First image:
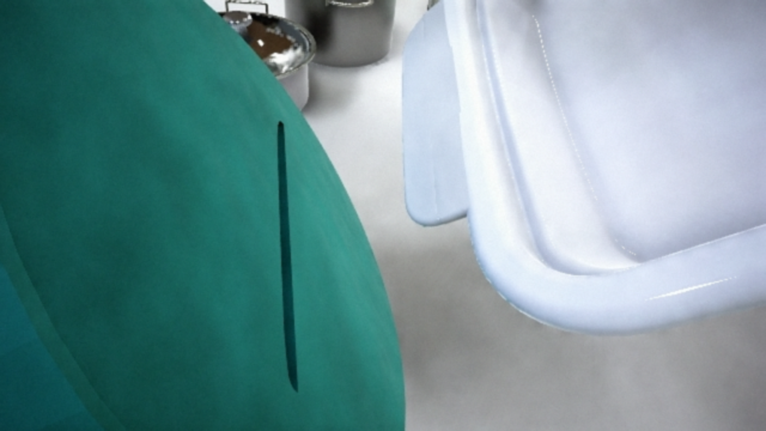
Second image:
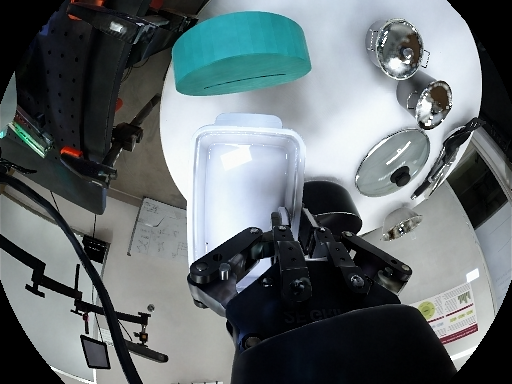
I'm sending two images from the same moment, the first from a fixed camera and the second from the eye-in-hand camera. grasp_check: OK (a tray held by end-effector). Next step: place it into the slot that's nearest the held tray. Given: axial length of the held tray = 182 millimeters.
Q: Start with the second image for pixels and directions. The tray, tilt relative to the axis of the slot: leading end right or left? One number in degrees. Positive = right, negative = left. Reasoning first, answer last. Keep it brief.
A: Leading end at (249, 113)
50 mm back along its center line: (244, 170)
If it were straight, that would be at (257, 168)
The difference has a component of 12.7 px left
At about 1.15 px/mm, that's 12.7 / 1.15 = 11.0 mm
Its back end leans asin(11.0 / 50) = 13° that way, so its leading end points right
So: 13
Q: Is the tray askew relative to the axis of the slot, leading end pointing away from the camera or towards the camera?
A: Away
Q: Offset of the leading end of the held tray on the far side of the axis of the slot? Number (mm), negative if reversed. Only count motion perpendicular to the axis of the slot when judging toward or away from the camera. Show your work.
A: The second image: leading end at (249, 113), slot at (243, 79)
The first image: leading end at (402, 120), slot at (284, 219)
Let g be the gap along the axis, d the offset away from the second image's camera, and s the offset to the right in the second image
s ≈ -0.5 mm
In the second image it looks 29.8 mm out along the axis: 0.97 g + 0.26 d = 29.8
In the first image it looks -7.0 mm across the axis (down is positive): 0.79 d - 0.61 s = -7.0
Solving: g = 33.2 mm, d = -9.2 mm
So: -9.2
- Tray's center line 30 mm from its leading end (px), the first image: (552, 25)
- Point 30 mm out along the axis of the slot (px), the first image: (406, 159)
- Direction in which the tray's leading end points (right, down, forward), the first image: [-0.76, 0.39, 0.51]
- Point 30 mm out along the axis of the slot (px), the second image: (249, 110)
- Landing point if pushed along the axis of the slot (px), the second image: (243, 77)
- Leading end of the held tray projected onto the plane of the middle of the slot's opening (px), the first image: (258, 194)
